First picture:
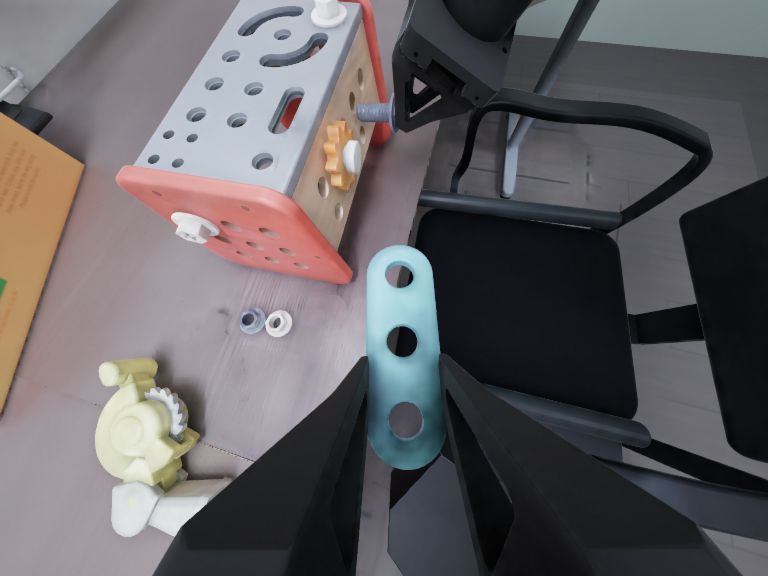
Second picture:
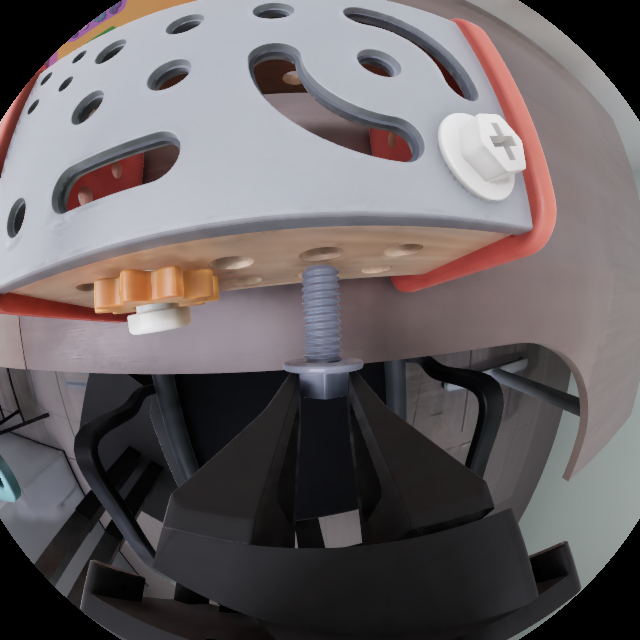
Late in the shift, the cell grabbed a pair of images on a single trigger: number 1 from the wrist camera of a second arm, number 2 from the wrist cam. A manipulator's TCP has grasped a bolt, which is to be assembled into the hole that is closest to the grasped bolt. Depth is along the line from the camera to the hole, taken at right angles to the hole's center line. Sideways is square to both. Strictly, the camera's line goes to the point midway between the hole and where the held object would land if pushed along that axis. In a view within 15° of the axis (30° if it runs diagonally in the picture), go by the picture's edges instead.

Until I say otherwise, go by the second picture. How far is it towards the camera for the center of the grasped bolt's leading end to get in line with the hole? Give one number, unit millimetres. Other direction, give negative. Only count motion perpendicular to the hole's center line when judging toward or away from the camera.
9.7

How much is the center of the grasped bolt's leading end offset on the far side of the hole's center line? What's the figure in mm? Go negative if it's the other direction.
9.7

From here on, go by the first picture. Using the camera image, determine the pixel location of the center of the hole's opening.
(352, 103)

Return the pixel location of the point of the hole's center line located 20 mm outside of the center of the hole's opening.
(371, 101)

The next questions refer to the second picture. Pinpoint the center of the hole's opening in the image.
(321, 254)

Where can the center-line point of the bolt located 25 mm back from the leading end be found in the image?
(323, 328)

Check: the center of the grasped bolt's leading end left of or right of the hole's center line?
Left

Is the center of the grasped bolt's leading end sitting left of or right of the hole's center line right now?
Left

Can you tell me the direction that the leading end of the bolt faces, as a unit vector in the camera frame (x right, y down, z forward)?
[-0.03, -1.00, 0.05]

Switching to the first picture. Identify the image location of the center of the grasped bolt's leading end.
(359, 112)

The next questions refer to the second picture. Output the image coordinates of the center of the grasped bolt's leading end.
(321, 268)

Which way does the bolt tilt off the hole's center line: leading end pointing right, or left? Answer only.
Right

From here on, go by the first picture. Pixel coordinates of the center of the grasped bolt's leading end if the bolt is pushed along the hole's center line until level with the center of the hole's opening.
(356, 112)

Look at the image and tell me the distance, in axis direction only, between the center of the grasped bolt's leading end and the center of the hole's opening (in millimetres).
3.3

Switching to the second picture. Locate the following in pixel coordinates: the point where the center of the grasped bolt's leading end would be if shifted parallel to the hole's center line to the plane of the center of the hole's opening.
(320, 260)

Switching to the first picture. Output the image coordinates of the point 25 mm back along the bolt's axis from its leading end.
(381, 112)

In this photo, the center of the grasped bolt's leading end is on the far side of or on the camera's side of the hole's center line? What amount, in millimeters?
6.0 mm to the far side

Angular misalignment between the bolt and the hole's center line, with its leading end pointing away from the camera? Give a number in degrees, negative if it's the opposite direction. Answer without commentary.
4

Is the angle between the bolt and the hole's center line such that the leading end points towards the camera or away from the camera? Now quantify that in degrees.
4° away
